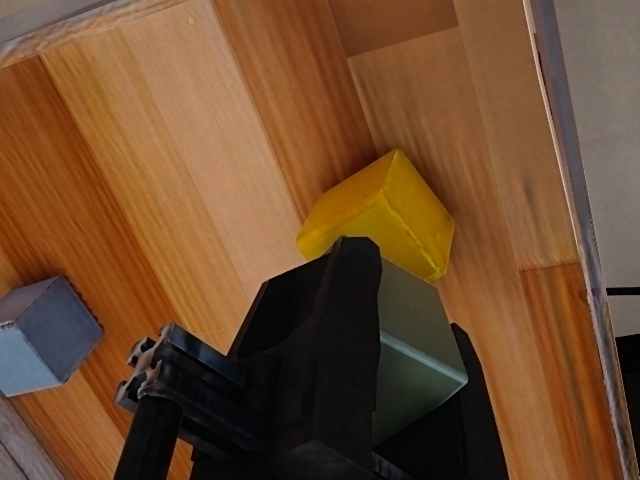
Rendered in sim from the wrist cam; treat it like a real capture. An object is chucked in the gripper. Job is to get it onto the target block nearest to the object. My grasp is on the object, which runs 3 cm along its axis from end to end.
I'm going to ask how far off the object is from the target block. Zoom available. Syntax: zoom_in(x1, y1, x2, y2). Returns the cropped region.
zoom_in(220, 120, 490, 390)
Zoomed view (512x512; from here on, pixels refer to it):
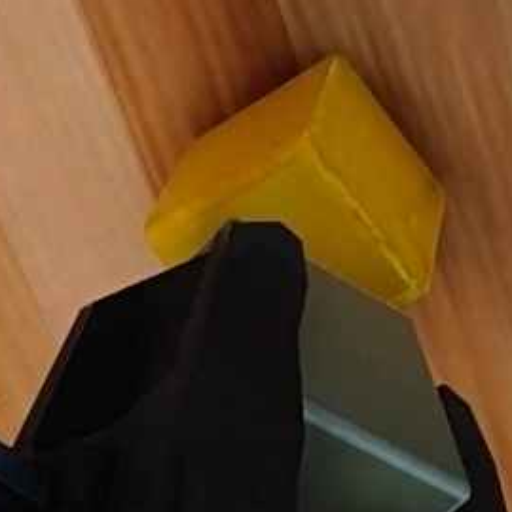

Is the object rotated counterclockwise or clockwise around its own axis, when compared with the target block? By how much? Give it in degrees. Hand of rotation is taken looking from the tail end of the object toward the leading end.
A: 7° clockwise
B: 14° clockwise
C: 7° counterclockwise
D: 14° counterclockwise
D

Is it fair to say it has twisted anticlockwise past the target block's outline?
Yes

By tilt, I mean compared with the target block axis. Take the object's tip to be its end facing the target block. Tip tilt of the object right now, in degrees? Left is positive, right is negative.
+19°

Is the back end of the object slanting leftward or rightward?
It slants rightward.
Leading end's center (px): [251, 342]
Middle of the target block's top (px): [279, 267]
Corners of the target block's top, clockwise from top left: [137, 238], [304, 139], [428, 297], [257, 380]
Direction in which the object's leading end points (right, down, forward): [-0.07, -0.57, 0.82]
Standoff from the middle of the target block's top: 18.0 mm
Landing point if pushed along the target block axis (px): [279, 264]
